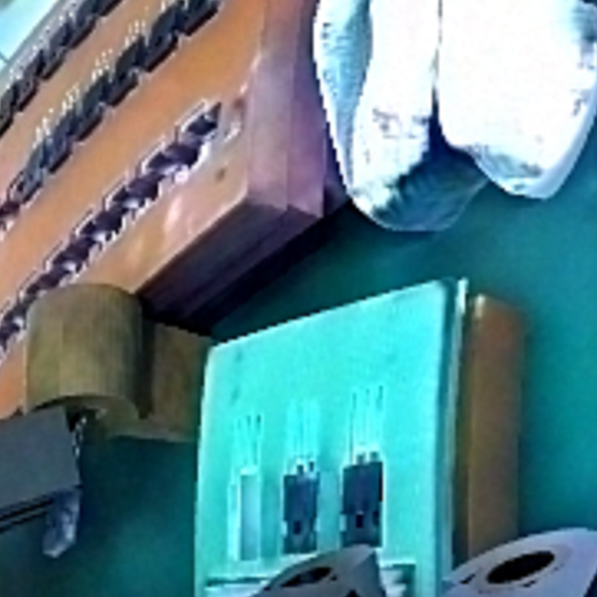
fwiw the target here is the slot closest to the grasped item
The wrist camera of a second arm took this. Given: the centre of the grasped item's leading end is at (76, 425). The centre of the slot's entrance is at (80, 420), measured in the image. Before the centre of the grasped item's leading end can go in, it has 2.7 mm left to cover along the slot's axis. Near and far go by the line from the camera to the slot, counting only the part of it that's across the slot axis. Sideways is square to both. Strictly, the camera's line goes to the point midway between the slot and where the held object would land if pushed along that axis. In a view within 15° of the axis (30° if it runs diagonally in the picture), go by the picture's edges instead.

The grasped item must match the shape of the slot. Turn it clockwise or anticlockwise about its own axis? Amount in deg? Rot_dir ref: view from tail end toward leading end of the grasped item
Unclear from this view: somewhere between 30° clockwise and 4° anticlockwise. A closer look or another angle would help.
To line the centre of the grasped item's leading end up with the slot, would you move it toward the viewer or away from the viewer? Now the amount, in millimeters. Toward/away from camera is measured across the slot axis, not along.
Hard to tell from this view: probably between 2.0 mm toward and 9.0 mm away. A closer look or another angle would help.
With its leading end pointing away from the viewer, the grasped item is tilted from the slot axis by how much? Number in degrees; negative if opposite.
4
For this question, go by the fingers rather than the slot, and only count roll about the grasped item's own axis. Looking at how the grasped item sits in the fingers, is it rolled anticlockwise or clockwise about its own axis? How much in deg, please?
Unclear from this view: somewhere between 10° clockwise and 24° anticlockwise. A closer look or another angle would help.
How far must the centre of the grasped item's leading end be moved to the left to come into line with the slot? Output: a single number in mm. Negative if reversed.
-1.5
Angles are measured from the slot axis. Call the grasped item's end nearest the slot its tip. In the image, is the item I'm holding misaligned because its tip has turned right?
Yes
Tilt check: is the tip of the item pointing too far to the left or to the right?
right
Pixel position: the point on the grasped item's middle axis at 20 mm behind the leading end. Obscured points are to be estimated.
(65, 490)
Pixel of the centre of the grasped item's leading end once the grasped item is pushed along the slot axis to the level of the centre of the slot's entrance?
(76, 416)
